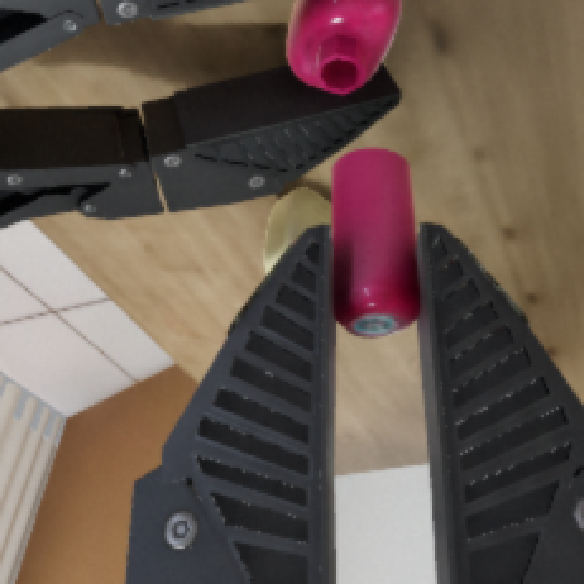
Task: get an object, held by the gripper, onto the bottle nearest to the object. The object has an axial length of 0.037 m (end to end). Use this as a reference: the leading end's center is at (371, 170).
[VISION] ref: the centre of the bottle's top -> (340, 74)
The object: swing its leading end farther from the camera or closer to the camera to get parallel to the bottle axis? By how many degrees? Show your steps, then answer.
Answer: If it were straight, the object would be seen about 47° from end-on
It's seen about 53° from end-on
Its back end leans 53 - 47 = 6° farther from the camera, so its leading end points closer to the camera
Final answer: Farther, 6 degrees
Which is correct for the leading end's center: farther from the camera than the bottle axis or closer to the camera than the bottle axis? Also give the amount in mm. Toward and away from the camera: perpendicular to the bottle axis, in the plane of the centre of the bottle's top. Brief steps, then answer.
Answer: Leading end at (371, 170), bottle at (340, 74)
Gap along the axis ≈ 33.0 mm
Pushed straight on, it lands at (369, 78)
Its miss has a component of 3.6 px farther from the camera
Scale that way ≈ 2.98 px/mm
Offset = 3.6 / 2.98 = 1.2 mm
Final answer: Farther, 1.2 mm
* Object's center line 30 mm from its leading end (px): (376, 293)
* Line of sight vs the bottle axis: 39 degrees
